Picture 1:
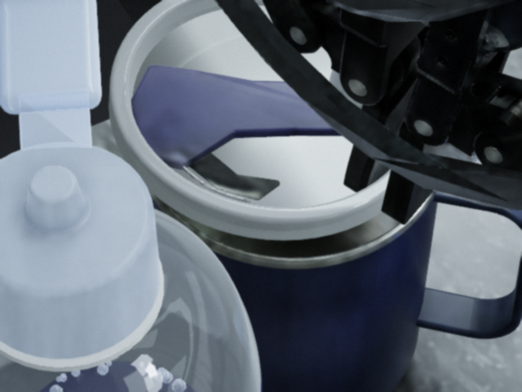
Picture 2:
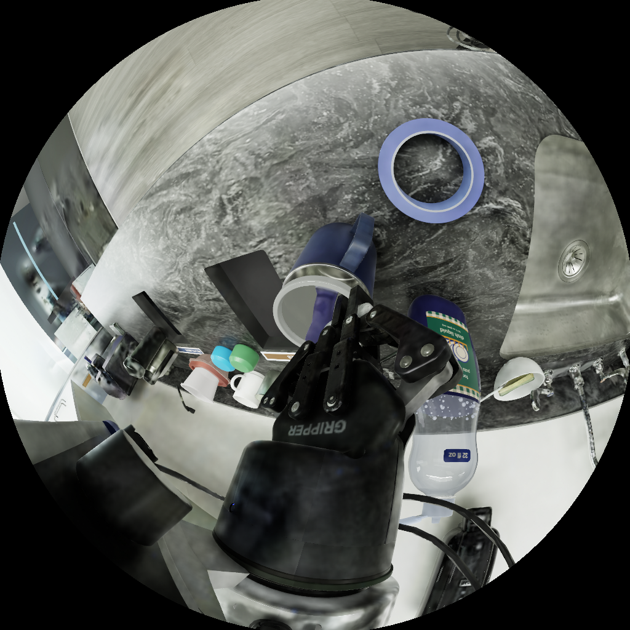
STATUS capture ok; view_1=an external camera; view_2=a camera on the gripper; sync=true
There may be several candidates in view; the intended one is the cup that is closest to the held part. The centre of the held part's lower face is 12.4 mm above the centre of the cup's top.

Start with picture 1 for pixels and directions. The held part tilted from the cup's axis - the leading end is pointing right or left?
Left

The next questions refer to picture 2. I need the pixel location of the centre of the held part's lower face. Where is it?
(321, 317)

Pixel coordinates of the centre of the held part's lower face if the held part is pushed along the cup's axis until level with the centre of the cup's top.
(324, 308)

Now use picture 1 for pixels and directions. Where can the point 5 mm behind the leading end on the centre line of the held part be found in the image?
(272, 98)

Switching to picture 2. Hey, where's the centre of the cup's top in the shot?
(325, 303)

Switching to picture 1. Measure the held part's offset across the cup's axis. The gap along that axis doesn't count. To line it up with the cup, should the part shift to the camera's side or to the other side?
the other side

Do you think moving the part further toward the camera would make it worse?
Yes

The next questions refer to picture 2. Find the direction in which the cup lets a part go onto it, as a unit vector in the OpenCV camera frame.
[0.26, -0.71, 0.66]

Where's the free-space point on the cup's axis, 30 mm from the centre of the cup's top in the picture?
(316, 326)

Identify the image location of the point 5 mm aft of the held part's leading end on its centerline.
(320, 320)

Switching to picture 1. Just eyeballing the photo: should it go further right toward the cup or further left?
It should go further right.

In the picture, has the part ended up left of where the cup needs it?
Yes

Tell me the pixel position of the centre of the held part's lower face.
(270, 110)

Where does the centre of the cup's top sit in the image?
(291, 137)

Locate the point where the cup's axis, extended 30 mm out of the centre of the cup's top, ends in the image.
(294, 67)

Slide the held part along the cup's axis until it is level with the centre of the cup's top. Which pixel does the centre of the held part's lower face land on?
(269, 138)
